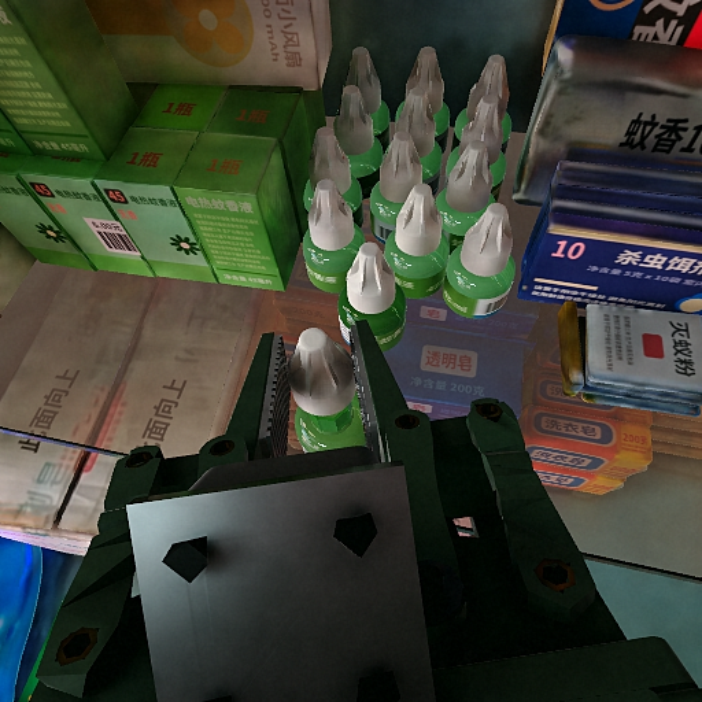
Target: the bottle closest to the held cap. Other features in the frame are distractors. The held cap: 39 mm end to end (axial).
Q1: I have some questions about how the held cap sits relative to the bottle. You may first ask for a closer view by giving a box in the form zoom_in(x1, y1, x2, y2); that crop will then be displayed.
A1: zoom_in(260, 310, 410, 460)
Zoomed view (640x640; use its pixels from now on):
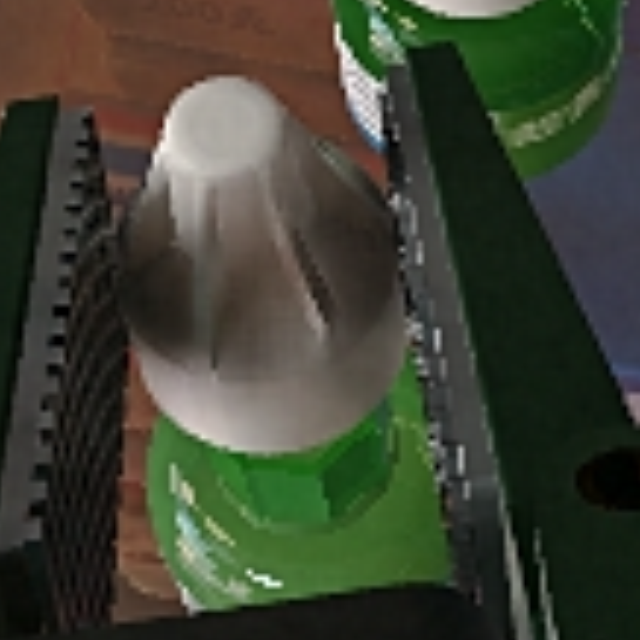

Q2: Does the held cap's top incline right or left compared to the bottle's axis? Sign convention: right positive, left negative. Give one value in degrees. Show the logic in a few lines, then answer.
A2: Lower end at x=272, y=323
30 mm back along its center line: x=236, y=177
If it were straight, that would be at x=233, y=175
The difference has a component of 2.9 px right
At about 11.93 px/mm, that's 2.9 / 11.93 = 0.2 mm
Its top leans asin(0.2 / 30) = 0° that way
=> 0

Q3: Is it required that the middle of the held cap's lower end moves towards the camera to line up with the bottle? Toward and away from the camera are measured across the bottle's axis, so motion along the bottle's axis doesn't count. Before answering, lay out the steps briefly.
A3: Lower end at x=272, y=323, bottle at x=288, y=385
Gap along the axis ≈ 26.9 mm
Pushed straight on, it lands at x=300, y=426
Its miss has a component of 42.9 px towards the camera
Scale that way ≈ 8.5 px/mm
Offset = 42.9 / 8.5 = 5.0 mm
=> no
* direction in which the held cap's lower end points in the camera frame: [0.05, 0.47, 0.88]
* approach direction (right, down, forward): [0.06, 0.48, 0.88]
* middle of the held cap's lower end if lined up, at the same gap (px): x=259, y=278
